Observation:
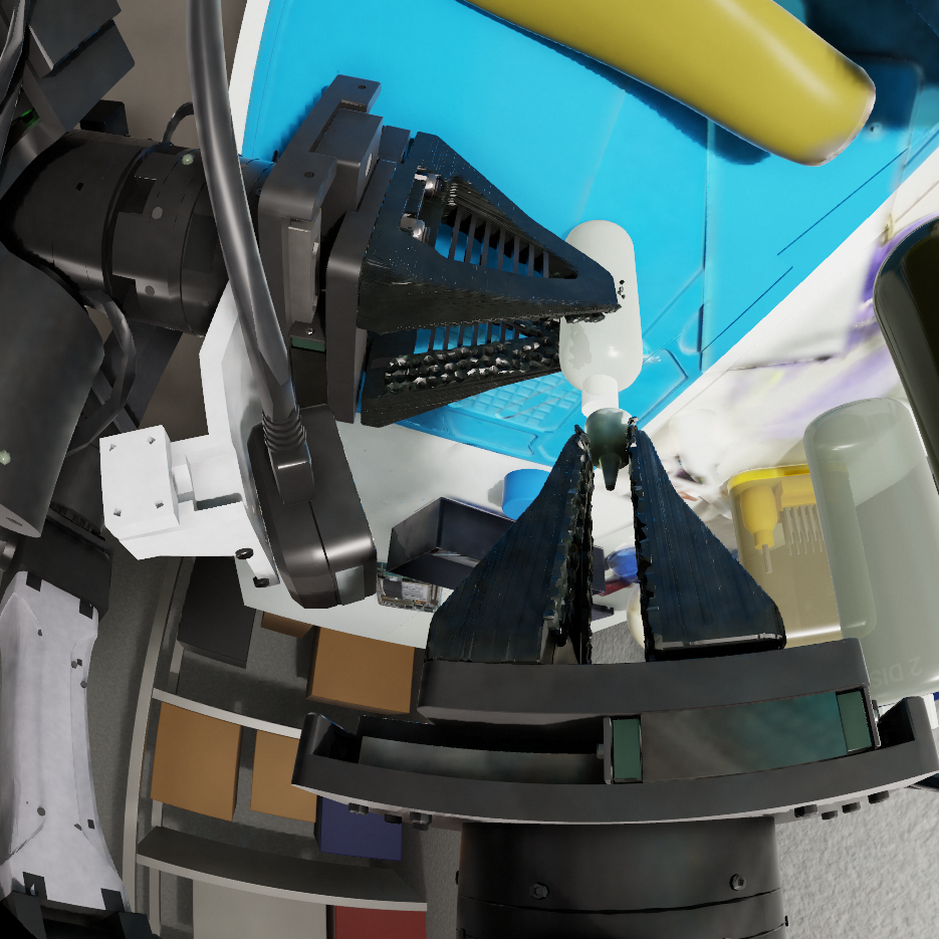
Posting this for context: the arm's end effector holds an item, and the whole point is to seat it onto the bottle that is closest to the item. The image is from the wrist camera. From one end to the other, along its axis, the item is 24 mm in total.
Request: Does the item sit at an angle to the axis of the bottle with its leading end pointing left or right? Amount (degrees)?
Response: right, 1°
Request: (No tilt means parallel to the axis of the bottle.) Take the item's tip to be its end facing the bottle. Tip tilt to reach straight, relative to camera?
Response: 14° toward the camera.
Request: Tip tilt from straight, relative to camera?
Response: 14° away from the camera.
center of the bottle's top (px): (600, 410)
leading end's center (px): (610, 426)
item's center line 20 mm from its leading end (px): (610, 477)
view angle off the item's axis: 43°
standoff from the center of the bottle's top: 5.3 mm
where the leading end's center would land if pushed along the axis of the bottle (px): (609, 411)
